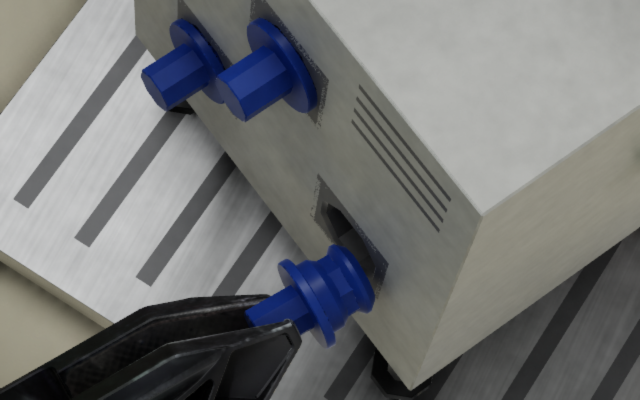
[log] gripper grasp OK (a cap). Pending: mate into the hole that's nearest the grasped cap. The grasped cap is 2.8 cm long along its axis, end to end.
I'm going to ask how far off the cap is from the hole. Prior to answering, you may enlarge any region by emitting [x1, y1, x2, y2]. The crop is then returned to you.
[260, 120, 520, 380]
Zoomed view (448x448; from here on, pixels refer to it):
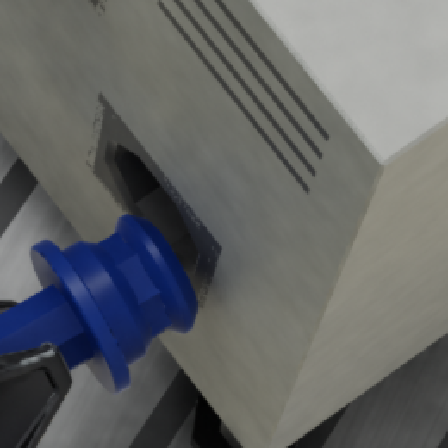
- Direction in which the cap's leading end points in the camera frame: [0.86, -0.49, 0.17]
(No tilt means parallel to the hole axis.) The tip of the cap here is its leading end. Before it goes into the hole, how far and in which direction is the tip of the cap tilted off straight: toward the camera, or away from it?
5° toward the camera
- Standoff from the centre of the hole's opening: 3.3 mm
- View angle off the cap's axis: 80°
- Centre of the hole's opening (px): (152, 205)
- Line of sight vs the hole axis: 75°
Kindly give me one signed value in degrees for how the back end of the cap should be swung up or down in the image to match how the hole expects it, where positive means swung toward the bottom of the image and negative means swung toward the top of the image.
+5°
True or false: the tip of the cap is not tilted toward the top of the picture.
True
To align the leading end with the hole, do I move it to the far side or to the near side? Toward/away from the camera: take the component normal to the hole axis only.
Far side
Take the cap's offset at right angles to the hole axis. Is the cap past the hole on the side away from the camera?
No
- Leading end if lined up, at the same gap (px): (132, 219)
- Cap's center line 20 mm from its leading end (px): (43, 338)
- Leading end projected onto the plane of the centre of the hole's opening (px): (190, 251)
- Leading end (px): (170, 264)
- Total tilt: 7°
